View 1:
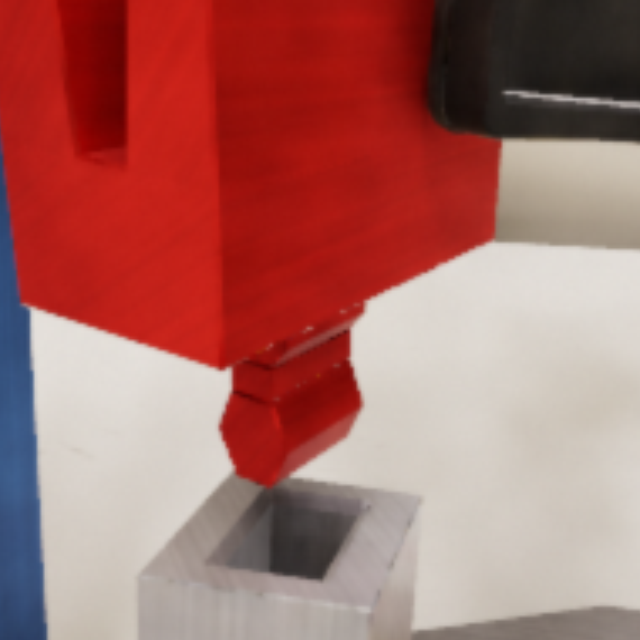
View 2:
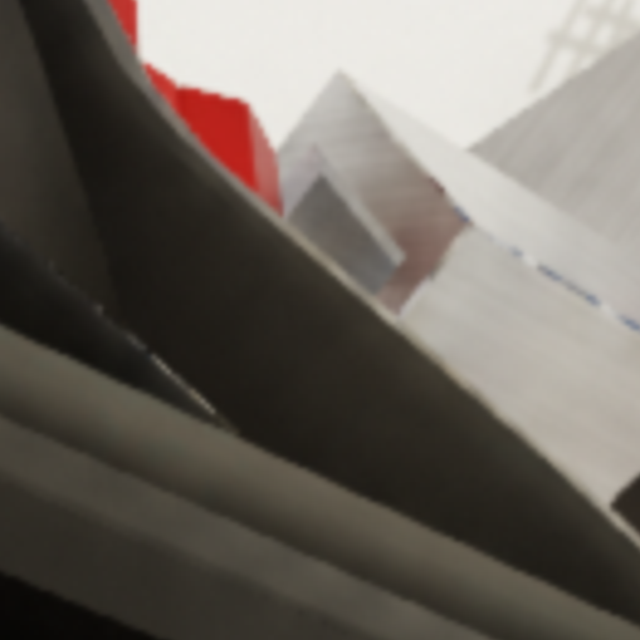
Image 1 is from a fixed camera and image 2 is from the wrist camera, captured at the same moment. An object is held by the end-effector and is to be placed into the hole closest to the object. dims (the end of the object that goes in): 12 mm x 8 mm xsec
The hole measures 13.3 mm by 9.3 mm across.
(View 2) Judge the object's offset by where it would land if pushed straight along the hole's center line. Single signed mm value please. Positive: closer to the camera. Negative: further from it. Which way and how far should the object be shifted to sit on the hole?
-3.1

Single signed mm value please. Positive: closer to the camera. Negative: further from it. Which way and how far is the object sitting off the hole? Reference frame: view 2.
3.1

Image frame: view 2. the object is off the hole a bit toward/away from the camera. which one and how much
toward, 3.1 mm

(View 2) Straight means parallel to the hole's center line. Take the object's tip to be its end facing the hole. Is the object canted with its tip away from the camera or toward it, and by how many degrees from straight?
Tip toward the camera, 4.7°

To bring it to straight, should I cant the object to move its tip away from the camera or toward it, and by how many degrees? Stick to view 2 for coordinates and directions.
Tip away from the camera, 4.7°

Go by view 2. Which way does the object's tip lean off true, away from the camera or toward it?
Toward

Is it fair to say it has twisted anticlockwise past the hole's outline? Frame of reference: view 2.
No

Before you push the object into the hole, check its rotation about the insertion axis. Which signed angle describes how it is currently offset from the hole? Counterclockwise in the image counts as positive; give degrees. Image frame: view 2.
-20.0°

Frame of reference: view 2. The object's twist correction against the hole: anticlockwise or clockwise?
The twist correction is anticlockwise.
